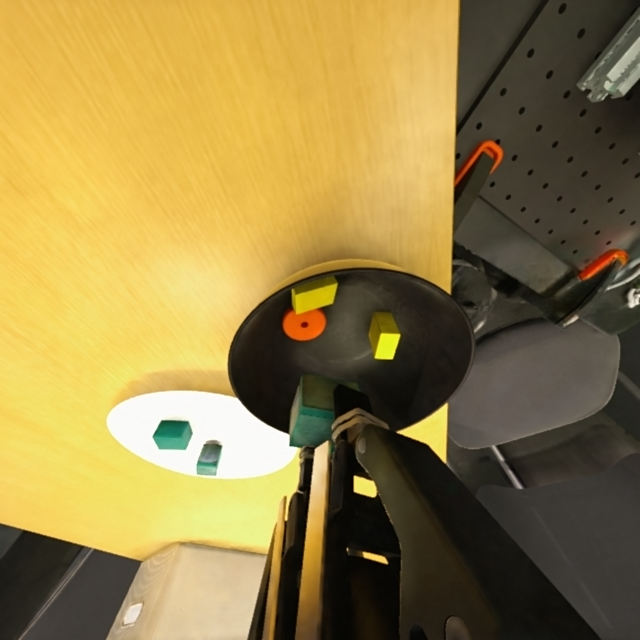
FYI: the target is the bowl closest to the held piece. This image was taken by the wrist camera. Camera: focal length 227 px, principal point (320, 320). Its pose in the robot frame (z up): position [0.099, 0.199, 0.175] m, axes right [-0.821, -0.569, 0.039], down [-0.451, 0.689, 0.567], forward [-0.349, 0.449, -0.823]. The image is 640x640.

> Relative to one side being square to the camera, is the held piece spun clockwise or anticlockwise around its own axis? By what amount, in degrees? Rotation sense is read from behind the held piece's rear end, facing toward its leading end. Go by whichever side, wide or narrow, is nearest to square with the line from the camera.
Clockwise, 20°

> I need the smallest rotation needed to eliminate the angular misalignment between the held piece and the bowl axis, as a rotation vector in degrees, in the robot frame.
[-6, -3, 0]

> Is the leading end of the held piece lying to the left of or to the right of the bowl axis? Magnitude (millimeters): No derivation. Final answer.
Left, 21.1 mm

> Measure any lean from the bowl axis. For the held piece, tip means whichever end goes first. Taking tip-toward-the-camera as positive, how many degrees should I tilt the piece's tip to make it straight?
7 degrees

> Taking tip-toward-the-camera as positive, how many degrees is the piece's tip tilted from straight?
-7 degrees

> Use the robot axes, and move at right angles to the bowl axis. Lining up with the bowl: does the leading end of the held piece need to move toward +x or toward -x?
-x

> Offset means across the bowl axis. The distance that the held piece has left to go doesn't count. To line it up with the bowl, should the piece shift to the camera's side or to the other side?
the camera's side

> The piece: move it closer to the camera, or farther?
Closer

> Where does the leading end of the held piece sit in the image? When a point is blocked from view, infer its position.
(323, 397)

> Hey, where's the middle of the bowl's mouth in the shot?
(350, 380)

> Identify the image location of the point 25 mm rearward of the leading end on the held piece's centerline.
(325, 429)

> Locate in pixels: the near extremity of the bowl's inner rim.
(343, 273)

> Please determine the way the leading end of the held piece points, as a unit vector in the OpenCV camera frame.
[-0.06, -0.47, 0.88]

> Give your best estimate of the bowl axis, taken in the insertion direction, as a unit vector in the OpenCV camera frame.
[-0.04, -0.57, 0.82]

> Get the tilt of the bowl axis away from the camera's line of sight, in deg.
50°

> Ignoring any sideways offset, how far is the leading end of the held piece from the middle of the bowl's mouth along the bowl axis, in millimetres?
9.2 mm

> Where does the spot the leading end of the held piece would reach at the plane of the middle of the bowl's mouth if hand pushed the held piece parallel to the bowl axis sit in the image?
(322, 386)

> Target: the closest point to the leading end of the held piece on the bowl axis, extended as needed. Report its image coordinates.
(352, 391)

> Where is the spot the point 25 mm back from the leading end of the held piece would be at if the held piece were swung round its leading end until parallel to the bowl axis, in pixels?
(325, 432)

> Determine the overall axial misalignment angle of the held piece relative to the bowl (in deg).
7°
